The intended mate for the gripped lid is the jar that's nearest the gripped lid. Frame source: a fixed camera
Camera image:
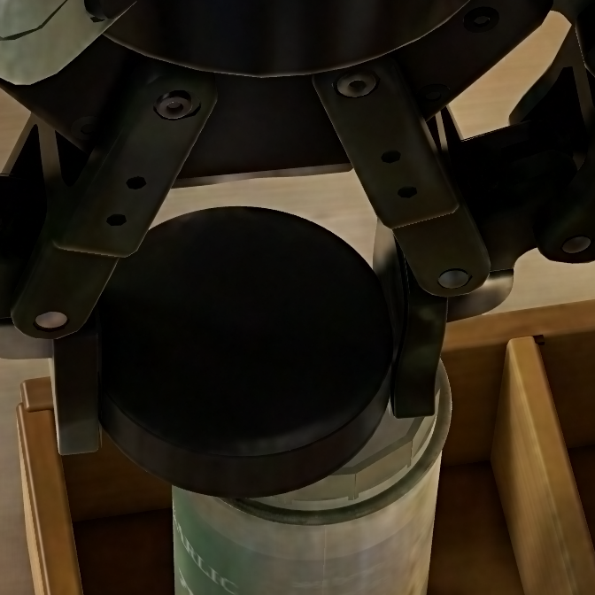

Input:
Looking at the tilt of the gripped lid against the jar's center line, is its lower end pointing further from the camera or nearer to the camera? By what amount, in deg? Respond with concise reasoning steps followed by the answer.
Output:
If it were straight, the gripped lid would be seen about 34° from end-on
It's seen about 35° from end-on
Its rear end leans 35 - 34 = 1° further from the camera, so its lower end points nearer to the camera
So: 1° nearer
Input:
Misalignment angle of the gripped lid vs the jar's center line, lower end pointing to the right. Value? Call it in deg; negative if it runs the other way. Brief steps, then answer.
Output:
Lower end at [239, 369]
10 mm back along its center line: [241, 334]
If it were straight, that would be at [239, 335]
The difference has a component of 1.2 px to the right
At about 6.2 px/mm, that's 1.2 / 6.2 = 0.2 mm
Its rear end leans asin(0.2 / 10) = 1° that way, so its lower end points to the left
So: -1
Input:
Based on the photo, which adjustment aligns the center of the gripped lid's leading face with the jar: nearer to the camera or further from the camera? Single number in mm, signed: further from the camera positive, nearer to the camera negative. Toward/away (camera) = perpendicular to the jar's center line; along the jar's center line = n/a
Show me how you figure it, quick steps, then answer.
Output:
Lower end at [239, 369], jar at [309, 366]
Gap along the axis ≈ 6.0 mm
Pushed straight on, it lands at [239, 389]
Its miss has a component of 24.5 px nearer to the camera
Scale that way ≈ 5.03 px/mm
Offset = 24.5 / 5.03 = 4.9 mm
So: +4.9
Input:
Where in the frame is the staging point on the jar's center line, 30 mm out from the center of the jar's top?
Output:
[312, 261]
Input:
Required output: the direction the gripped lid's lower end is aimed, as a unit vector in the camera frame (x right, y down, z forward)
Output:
[-0.07, 0.59, 0.80]
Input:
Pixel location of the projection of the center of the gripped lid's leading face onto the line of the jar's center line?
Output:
[309, 346]
